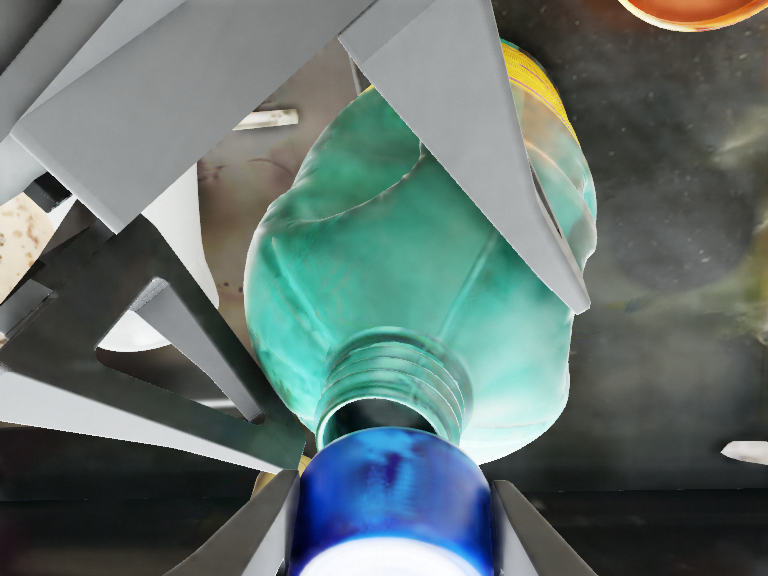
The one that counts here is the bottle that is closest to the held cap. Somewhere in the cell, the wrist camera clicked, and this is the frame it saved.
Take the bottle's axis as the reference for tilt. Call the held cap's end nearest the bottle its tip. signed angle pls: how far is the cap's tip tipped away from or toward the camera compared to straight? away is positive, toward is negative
-2°
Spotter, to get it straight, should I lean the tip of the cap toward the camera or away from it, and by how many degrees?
Away from the camera, 2°
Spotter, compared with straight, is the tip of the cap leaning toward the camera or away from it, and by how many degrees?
Toward the camera, 2°
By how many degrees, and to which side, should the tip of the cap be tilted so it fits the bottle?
8° to the right
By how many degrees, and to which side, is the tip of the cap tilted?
8° to the left
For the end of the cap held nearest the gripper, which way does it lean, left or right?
right
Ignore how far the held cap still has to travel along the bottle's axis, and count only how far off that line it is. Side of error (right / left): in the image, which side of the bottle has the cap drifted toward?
Right
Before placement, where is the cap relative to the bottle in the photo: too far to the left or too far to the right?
It's too far to the right.
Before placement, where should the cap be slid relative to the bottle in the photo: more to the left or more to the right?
It should be slid more to the left.
